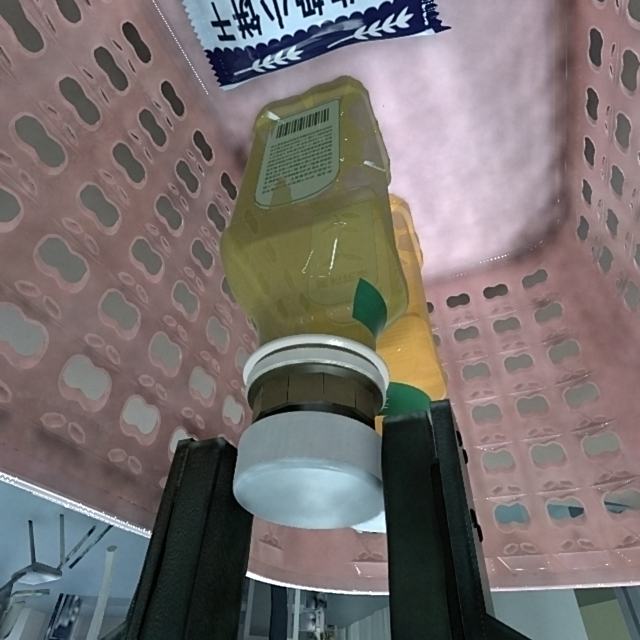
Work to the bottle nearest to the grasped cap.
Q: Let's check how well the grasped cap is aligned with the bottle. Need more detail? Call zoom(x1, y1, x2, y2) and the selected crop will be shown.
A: zoom(210, 330, 420, 540)
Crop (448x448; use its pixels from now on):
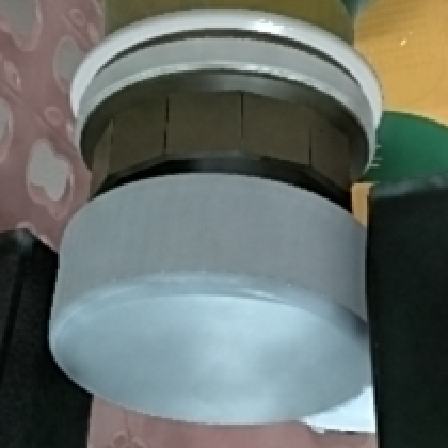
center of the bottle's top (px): (222, 217)
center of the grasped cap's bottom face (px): (220, 260)
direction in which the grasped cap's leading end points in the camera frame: [0.05, -0.70, 0.71]
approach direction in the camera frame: [0.03, -0.76, 0.65]
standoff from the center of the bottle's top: 4.9 mm
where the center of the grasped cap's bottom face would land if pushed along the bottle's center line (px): (222, 223)
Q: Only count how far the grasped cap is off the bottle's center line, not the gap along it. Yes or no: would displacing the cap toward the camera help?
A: Yes
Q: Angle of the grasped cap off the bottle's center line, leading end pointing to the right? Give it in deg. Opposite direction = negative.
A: +2
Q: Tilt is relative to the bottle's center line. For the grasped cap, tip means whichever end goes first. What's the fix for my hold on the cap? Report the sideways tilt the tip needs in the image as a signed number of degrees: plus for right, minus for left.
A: -2°
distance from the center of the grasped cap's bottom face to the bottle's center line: 1.7 mm
